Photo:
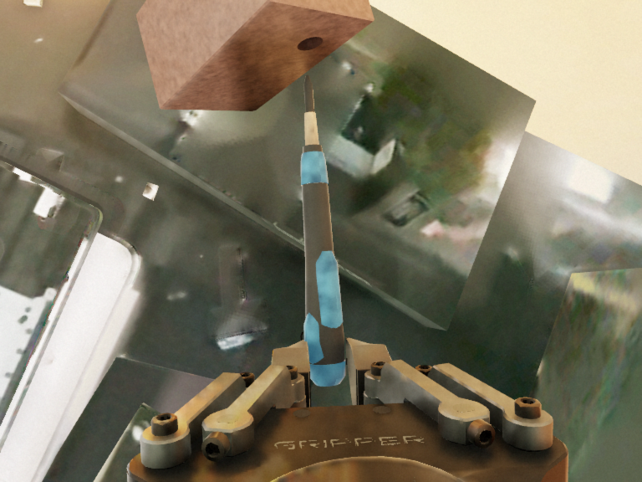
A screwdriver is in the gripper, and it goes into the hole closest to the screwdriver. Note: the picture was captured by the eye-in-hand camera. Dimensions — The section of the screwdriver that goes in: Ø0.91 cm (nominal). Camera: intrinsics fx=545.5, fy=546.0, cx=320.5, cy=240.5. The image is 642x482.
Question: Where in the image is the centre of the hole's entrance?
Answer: [310, 43]

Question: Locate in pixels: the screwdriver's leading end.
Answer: [307, 75]

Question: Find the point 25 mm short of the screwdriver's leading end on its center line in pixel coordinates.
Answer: [311, 134]

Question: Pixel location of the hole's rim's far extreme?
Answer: [311, 49]

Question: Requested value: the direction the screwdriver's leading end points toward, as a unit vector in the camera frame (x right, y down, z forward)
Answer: [-0.07, -1.00, 0.05]

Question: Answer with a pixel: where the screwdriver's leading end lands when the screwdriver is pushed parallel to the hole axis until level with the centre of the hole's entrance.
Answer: [297, 39]

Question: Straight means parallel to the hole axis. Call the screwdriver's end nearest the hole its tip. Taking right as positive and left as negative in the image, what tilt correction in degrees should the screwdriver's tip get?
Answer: -11.6°

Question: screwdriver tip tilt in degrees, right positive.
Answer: 11.6

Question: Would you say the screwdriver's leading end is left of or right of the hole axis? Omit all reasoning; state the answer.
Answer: left

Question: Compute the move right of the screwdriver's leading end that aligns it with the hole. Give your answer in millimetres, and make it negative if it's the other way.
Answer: +4.7

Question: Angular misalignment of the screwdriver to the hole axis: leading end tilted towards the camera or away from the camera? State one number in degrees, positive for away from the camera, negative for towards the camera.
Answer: -1.3

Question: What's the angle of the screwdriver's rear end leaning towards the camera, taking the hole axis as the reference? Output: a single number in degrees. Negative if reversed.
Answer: -1.3

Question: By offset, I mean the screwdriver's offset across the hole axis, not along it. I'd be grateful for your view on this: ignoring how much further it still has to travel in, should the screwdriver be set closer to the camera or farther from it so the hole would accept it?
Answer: farther

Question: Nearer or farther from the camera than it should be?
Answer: nearer
